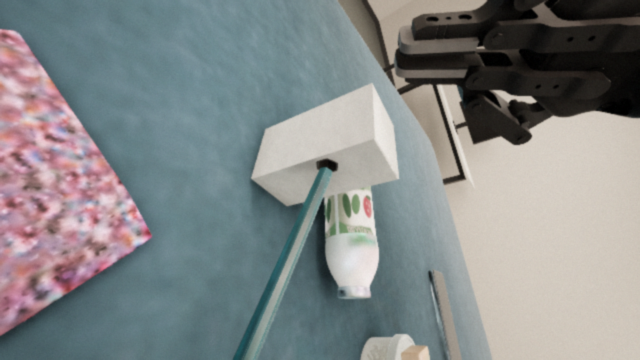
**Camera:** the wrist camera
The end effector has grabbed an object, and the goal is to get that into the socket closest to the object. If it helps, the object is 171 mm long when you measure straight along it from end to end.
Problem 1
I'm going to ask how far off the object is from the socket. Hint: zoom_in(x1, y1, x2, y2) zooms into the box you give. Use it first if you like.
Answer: zoom_in(280, 130, 380, 230)
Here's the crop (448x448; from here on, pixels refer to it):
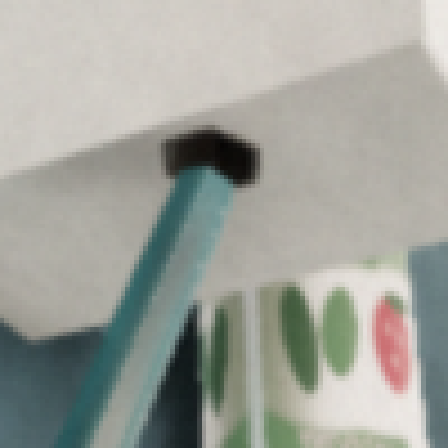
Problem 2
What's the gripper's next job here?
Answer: Swing the object's rear end 14 deg to the right and 5 deg away from the viewer, pivoting on its leading end. Shift the object 3 mm away from the viewer. Then slide it straight in.
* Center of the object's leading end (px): (207, 185)
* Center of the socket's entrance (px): (211, 161)
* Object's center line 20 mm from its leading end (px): (150, 317)
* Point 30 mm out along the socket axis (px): (191, 384)
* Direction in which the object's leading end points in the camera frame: [0.31, -0.71, 0.63]
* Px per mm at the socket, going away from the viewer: 5.2
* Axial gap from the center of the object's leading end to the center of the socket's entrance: 6 mm
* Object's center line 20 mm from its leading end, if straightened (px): (193, 335)
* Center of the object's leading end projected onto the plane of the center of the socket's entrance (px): (210, 148)
